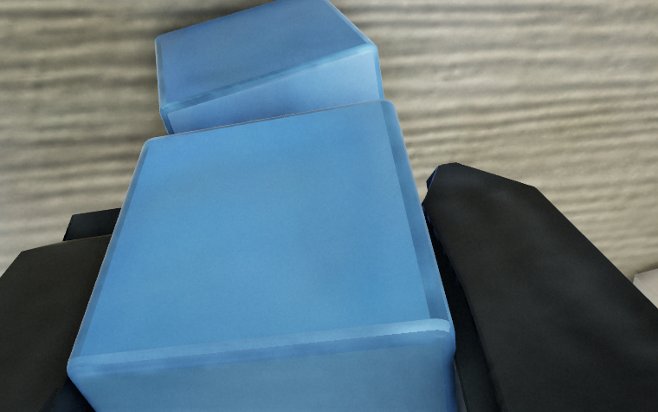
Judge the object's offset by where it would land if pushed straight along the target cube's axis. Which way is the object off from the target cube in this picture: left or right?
left
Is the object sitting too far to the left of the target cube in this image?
Yes
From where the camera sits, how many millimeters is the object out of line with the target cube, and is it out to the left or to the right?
3 mm, to the left
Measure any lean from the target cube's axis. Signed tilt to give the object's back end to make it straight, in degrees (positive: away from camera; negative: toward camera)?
-3°
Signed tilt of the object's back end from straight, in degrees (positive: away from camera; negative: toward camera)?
+3°
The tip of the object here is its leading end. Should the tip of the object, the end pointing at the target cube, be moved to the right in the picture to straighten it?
No
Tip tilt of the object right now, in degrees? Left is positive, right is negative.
-15°
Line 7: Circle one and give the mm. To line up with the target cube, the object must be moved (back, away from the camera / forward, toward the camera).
Back, away from the camera, 1 mm
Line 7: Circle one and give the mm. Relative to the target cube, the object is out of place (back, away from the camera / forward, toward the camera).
Forward, toward the camera, 1 mm
